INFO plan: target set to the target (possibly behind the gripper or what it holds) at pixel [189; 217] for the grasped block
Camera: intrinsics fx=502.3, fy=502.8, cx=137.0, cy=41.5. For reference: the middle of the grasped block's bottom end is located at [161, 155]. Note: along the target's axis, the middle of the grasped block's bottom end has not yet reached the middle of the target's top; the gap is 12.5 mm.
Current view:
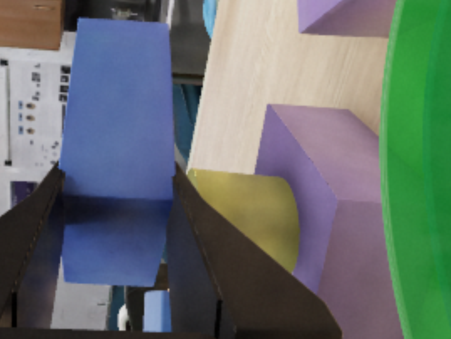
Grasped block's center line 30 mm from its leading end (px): [87, 151]
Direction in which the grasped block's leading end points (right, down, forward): [1.00, 0.06, 0.04]
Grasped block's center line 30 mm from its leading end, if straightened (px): [87, 150]
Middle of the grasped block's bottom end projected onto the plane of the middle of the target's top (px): [192, 157]
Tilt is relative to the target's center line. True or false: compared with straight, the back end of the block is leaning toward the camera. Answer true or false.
false
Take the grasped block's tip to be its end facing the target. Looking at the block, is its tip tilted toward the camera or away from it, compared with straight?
toward
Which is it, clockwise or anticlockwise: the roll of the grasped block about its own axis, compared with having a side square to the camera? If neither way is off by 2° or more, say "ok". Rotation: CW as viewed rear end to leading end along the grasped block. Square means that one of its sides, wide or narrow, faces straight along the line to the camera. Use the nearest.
Anticlockwise
